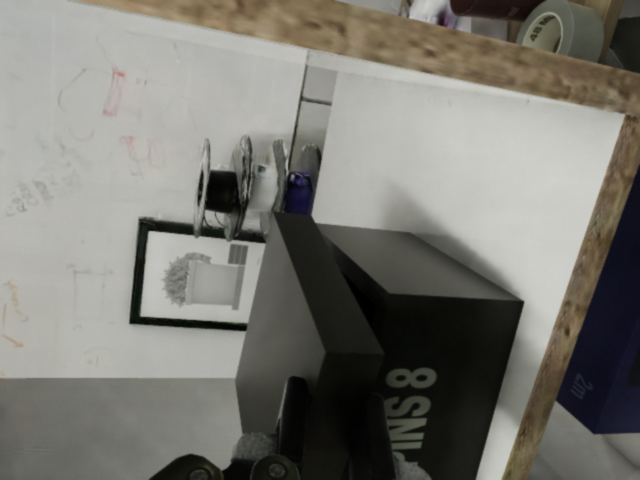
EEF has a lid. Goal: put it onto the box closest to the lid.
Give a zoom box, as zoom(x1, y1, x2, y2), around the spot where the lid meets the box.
zoom(180, 90, 570, 480)
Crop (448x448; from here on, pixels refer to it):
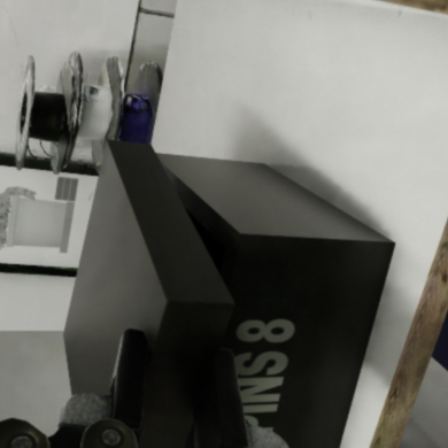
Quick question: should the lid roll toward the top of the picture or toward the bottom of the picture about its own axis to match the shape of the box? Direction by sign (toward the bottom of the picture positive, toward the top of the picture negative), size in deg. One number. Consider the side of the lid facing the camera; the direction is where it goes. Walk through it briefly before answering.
Across its leading end, its midline runs from (121, 421) to (184, 207)
Matched to the box, that would run from (127, 440) to (176, 195)
So it's rolled about 12° toward the bottom of the picture
Answer: -12
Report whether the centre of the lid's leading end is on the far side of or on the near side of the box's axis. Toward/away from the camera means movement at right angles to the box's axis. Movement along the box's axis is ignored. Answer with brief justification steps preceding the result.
Leading end at (150, 324), box at (164, 305)
Gap along the axis ≈ 10.0 mm
Pushed straight on, it lands at (176, 324)
Its miss has a component of 12.1 px to the near side
Scale that way ≈ 0.91 px/mm
Offset = 12.1 / 0.91 = 13.3 mm
Answer: Near side
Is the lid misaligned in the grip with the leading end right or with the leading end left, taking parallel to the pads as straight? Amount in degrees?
Right, 74°
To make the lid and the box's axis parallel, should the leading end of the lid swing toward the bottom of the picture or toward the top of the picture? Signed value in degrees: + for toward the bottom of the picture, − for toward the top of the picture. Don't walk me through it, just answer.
-1
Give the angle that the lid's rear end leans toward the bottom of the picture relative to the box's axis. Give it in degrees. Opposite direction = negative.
-1
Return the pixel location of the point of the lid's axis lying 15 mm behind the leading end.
(110, 323)
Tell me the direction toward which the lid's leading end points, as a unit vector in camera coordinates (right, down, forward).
[0.94, 0.10, 0.32]
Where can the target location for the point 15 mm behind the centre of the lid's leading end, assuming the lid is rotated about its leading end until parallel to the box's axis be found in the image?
(110, 324)
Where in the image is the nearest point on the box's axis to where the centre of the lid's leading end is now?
(139, 304)
